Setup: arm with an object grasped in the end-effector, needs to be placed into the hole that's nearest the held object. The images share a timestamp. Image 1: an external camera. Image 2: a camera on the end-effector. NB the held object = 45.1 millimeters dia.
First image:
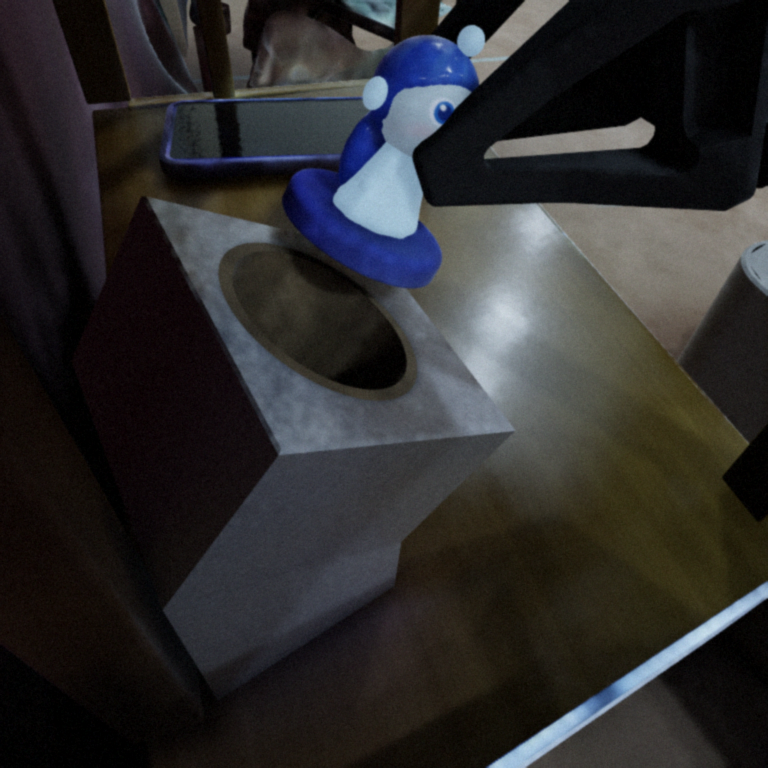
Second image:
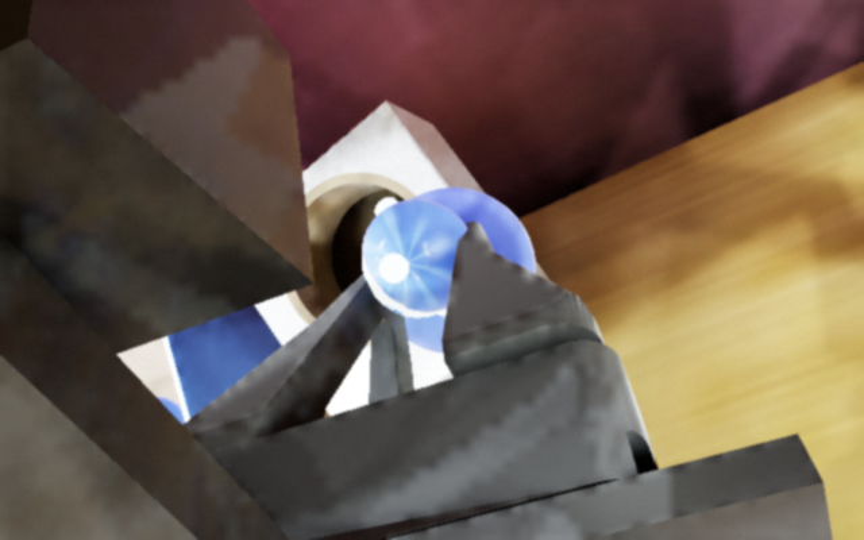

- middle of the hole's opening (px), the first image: (325, 316)
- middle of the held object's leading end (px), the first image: (359, 237)
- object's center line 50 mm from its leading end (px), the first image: (460, 52)
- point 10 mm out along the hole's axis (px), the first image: (347, 283)
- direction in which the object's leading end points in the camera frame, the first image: [-0.48, 0.72, 0.51]
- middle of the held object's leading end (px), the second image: (454, 270)
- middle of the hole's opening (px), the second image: (358, 260)
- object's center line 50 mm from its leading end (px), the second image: (400, 265)
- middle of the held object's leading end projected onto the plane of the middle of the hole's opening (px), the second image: (461, 269)
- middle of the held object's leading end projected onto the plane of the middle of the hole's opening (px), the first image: (342, 263)

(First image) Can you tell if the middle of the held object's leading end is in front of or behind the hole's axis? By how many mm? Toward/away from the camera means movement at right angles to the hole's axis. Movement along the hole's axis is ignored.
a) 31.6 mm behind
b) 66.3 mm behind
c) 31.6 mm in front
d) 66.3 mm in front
a

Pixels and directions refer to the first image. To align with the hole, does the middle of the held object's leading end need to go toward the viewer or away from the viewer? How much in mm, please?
toward, 31.6 mm
